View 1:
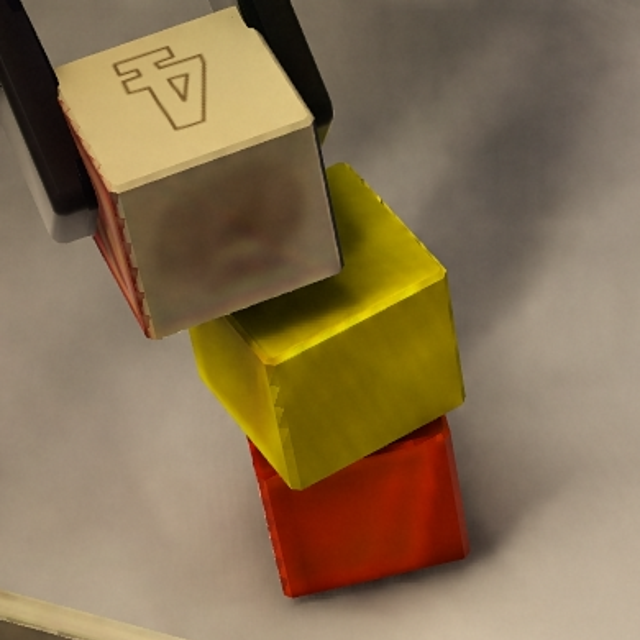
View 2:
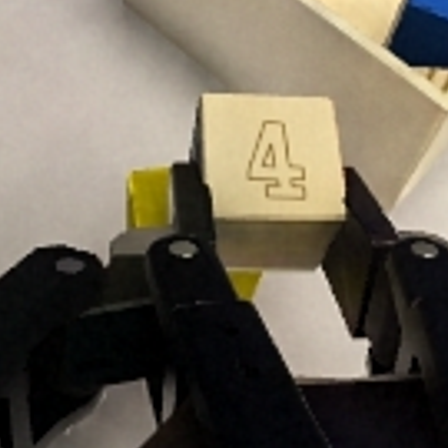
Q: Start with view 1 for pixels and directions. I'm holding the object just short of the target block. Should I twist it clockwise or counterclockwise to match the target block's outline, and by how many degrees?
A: Counterclockwise, 9 degrees.
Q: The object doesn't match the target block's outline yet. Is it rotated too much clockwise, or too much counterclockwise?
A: It's rotated too much clockwise.
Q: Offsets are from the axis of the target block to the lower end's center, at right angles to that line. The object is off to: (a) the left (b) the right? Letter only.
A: a
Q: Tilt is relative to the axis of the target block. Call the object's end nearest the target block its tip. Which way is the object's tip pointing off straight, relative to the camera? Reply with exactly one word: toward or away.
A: toward
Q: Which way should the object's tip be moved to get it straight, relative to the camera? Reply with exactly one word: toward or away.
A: away
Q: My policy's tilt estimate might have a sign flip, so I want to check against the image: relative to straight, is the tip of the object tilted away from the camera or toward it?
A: The tip is tilted toward the camera.
